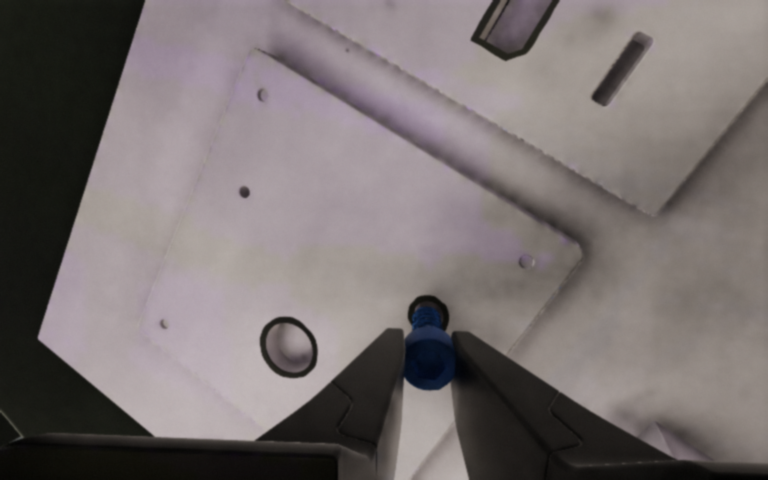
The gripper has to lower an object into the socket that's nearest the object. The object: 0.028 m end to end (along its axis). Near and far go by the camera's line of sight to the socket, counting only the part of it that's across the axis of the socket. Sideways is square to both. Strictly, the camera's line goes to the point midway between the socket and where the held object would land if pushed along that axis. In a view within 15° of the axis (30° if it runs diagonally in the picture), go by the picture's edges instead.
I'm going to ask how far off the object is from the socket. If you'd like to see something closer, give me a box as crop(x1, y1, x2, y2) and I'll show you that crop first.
crop(360, 260, 460, 360)
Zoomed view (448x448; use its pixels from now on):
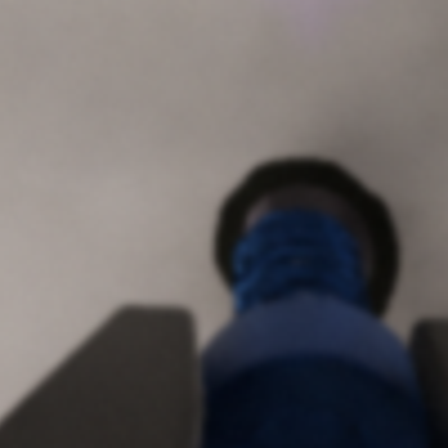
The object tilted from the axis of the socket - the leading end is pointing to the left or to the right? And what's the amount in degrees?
Left, 12°
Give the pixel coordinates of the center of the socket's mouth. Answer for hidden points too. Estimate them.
[305, 251]
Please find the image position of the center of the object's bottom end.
[297, 265]
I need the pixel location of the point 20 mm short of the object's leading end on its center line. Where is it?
[305, 404]
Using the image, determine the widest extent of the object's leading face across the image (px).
129 px
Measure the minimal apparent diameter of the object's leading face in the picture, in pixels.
119 px
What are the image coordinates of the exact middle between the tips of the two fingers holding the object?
[275, 405]
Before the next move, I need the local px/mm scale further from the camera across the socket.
14.2
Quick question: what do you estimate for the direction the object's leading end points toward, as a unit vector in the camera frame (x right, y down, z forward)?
[0.07, -0.20, 0.98]
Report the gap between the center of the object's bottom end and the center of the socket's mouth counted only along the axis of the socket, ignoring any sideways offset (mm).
2.0 mm
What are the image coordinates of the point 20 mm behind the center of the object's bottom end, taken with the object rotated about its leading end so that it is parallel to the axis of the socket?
[223, 394]
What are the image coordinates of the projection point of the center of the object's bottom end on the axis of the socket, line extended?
[299, 262]
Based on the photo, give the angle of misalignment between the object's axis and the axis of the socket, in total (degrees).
13°
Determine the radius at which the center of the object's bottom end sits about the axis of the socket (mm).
0.2 mm
